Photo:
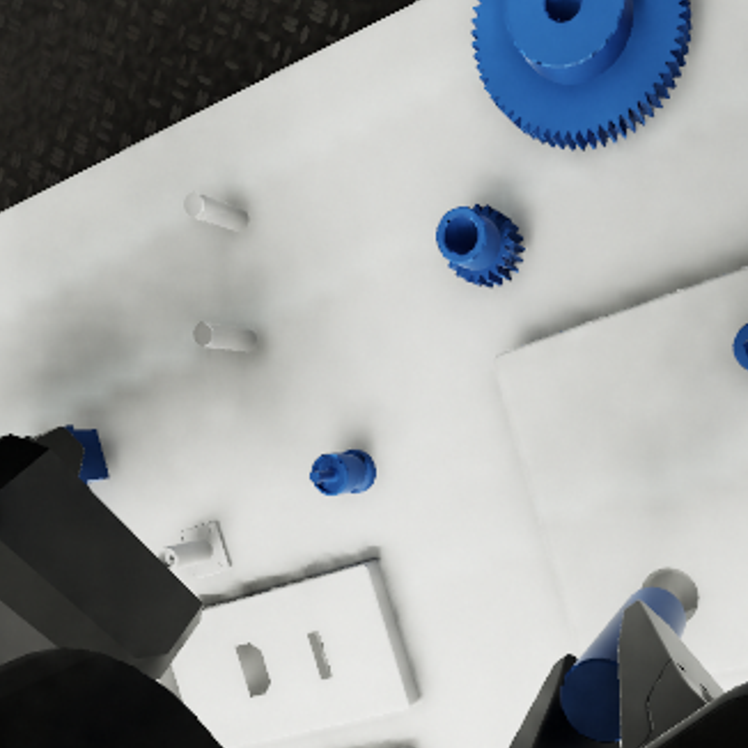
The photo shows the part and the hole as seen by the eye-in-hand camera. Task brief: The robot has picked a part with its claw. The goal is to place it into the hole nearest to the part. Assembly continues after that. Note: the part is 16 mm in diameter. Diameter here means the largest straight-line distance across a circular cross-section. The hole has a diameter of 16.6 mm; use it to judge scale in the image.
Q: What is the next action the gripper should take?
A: Move the part 1.2 mm left and 1.9 mm down in the image. Then slide it straight in.
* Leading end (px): [654, 618]
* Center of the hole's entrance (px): [669, 596]
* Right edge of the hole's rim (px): [699, 598]
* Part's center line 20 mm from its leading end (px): [636, 646]
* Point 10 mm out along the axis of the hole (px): [662, 606]
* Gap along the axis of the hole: 27.7 mm
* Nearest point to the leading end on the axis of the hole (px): [649, 625]
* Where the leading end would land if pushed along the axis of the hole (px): [673, 590]
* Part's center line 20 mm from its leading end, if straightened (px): [636, 643]
